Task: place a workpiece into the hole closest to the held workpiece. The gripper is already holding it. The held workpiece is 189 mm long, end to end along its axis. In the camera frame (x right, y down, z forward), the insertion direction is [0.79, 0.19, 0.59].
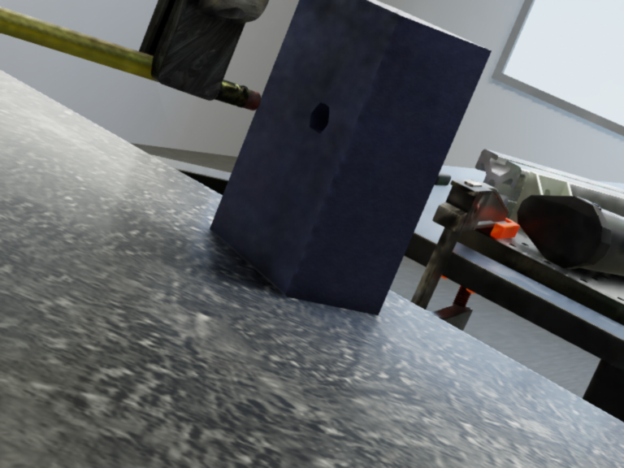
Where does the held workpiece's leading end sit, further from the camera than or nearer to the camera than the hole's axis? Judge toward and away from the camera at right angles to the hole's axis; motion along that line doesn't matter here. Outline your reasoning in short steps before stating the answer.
Leading end at (256, 101), hole at (319, 119)
Gap along the axis ≈ 17.2 mm
Pushed straight in, it lands at (299, 115)
Its miss has a component of 20.1 px further from the camera
Scale that way ≈ 1.76 px/mm
Offset = 20.1 / 1.76 = 11.4 mm
Final answer: Further
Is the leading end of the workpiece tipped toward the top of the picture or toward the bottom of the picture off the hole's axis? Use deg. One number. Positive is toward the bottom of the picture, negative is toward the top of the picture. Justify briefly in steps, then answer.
Leading end at (256, 101)
50 mm back along its center line: (118, 58)
If it were straight, that would be at (118, 59)
The difference has a component of 1.1 px toward the top of the picture
At about 3.41 px/mm, that's 1.1 / 3.41 = 0.3 mm
Its rear end leans asin(0.3 / 50) = 0° that way
Final answer: 0
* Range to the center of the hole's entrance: 41.0 cm
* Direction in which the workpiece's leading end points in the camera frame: [0.79, 0.20, 0.58]
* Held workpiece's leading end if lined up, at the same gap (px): (275, 105)
